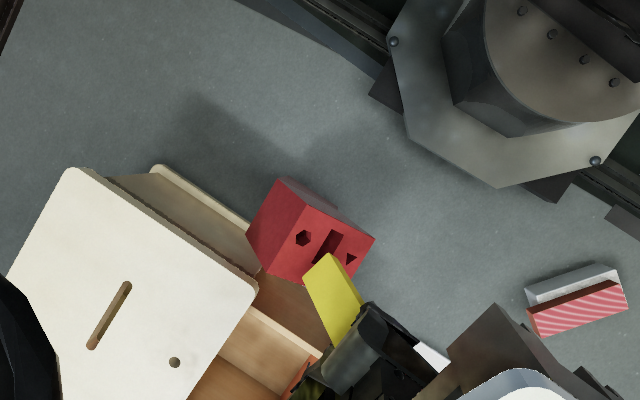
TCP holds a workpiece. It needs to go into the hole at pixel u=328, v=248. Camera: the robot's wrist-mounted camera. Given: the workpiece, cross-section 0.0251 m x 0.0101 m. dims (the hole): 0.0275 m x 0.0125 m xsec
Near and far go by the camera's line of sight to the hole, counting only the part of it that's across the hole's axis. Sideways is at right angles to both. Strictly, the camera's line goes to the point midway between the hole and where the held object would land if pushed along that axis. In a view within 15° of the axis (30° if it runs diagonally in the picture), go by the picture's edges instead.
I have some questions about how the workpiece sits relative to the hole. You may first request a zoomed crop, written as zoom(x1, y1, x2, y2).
zoom(230, 200, 370, 340)
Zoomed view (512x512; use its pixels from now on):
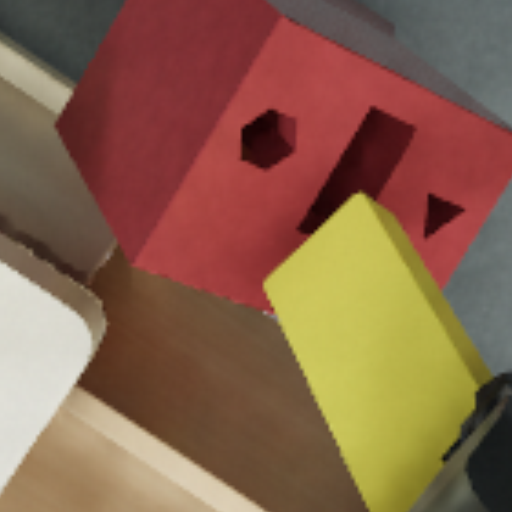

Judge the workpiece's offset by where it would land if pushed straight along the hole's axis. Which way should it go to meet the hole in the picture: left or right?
Right

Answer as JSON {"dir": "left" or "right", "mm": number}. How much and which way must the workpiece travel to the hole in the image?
{"dir": "right", "mm": 12.6}

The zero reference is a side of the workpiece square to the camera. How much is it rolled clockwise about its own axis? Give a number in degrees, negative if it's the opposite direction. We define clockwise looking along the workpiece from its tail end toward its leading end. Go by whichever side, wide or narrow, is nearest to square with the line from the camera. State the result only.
-20

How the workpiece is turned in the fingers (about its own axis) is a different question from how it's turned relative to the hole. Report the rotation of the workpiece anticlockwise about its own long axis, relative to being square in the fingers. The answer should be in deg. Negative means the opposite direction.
-11

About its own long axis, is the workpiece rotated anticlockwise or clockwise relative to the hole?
Clockwise

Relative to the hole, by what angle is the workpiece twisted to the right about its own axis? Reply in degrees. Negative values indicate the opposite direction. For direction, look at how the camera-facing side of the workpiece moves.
10

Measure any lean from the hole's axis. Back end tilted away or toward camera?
away
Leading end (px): (326, 245)
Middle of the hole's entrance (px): (358, 178)
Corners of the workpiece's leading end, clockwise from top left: (260, 281), (360, 188), (390, 209), (293, 299)
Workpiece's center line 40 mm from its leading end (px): (422, 421)
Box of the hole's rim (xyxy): [296, 105, 419, 249]
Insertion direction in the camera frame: [-0.42, -0.33, 0.85]
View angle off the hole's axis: 39°
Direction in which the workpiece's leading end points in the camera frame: [-0.38, -0.53, 0.76]
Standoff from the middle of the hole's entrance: 9.1 mm
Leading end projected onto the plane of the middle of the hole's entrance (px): (305, 220)
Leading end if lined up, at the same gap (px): (380, 201)
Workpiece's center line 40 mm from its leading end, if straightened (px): (436, 375)
